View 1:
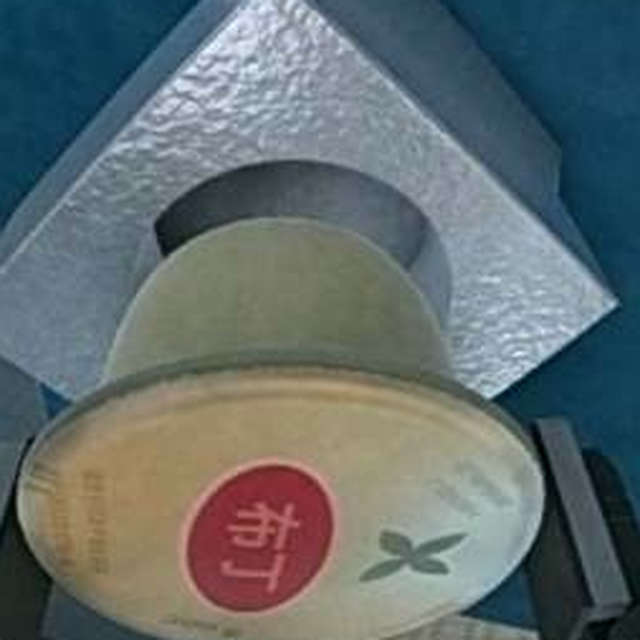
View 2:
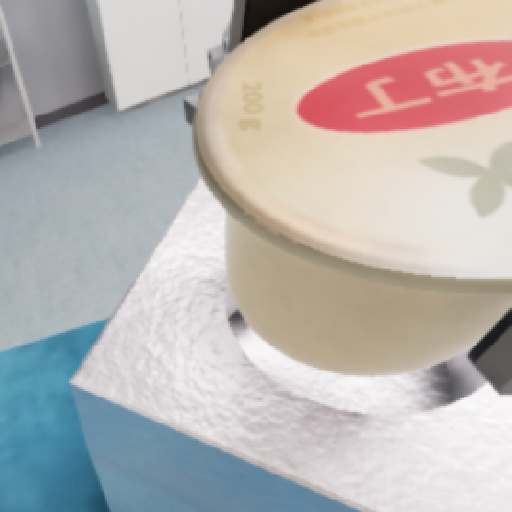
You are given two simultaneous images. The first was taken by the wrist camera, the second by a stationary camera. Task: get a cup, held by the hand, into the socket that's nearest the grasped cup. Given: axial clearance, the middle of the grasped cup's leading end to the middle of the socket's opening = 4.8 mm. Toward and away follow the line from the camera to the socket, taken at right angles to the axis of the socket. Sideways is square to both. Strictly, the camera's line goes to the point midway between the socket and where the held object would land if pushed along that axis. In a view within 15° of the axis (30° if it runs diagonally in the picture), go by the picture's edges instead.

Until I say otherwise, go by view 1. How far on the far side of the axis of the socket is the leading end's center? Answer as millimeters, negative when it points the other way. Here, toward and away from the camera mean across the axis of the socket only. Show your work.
View 1: leading end at (278, 329), socket at (292, 303)
View 2: leading end at (347, 285), socket at (357, 302)
Let g be the gap along the axis, d the offset away from view 1's camera, and s the offset to the right in view 1
s ≈ -2.7 mm
In view 1 it looks 5.0 mm out along the axis: 0.61 g + 0.79 d + 0.01 s = 5.0
In view 2 it looks 3.0 mm out along the axis: 0.66 g - 0.56 d - 0.51 s = 3.0
Solving: g = 4.7 mm, d = 2.7 mm
Final answer: 2.7

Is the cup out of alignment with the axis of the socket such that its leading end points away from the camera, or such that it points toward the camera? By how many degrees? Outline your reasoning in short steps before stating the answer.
Leading end at (278, 329)
50 mm back along its center line: (281, 551)
If it were straight, that would be at (277, 546)
The difference has a component of 5.0 px away from the camera
At about 3.71 px/mm, that's 5.0 / 3.71 = 1.3 mm
Its rear end leans asin(1.3 / 50) = 1° that way, so its leading end points toward the camera
Final answer: Toward, 1°
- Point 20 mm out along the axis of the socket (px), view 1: (293, 373)
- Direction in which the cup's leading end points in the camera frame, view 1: [-0.01, -0.50, 0.87]
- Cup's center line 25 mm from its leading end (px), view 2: (382, 210)
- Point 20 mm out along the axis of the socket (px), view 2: (387, 246)
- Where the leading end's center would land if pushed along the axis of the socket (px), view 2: (341, 297)
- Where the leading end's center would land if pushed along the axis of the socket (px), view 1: (278, 314)
